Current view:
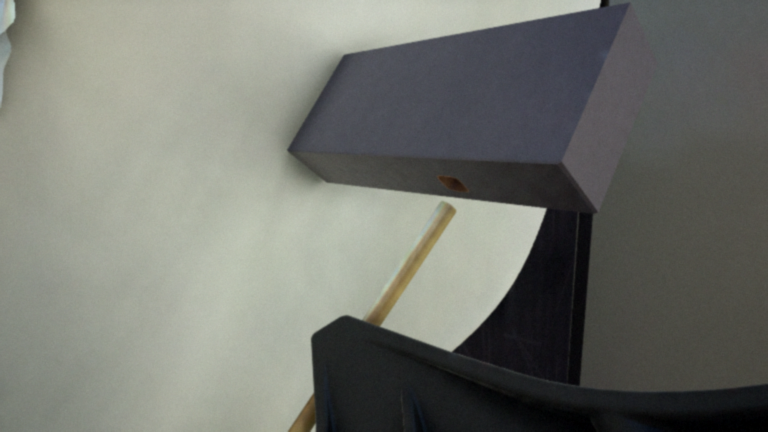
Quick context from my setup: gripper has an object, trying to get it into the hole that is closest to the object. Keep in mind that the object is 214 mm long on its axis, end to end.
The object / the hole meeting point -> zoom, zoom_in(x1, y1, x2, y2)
zoom_in(380, 160, 510, 290)
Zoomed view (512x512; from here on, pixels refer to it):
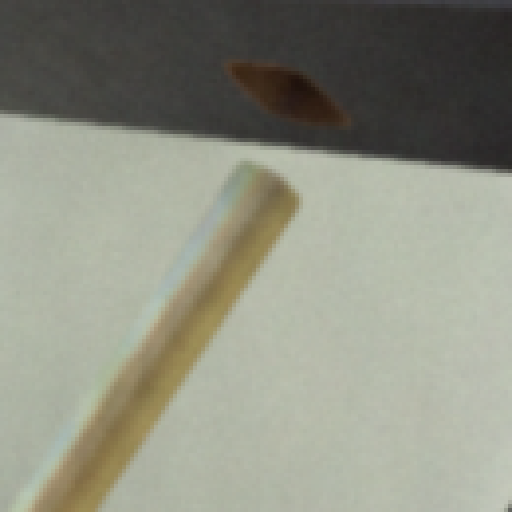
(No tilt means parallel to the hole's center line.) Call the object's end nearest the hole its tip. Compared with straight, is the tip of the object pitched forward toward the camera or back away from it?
The tip is pitched forward toward the camera.
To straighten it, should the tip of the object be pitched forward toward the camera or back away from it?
The tip should be pitched back away from the camera.
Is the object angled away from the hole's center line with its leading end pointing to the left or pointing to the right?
Right
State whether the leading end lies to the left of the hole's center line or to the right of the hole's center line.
Right
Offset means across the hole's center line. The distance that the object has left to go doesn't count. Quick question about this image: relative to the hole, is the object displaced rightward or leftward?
It's displaced rightward.
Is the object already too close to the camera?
No
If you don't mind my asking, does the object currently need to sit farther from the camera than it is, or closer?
closer
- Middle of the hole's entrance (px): [287, 94]
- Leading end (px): [272, 180]
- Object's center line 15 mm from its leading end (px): [155, 356]
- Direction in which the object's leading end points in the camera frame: [0.56, -0.81, 0.16]
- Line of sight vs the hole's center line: 69°
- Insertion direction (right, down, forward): [0.45, -0.86, 0.26]
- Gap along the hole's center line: 6 mm
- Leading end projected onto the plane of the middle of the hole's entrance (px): [304, 113]
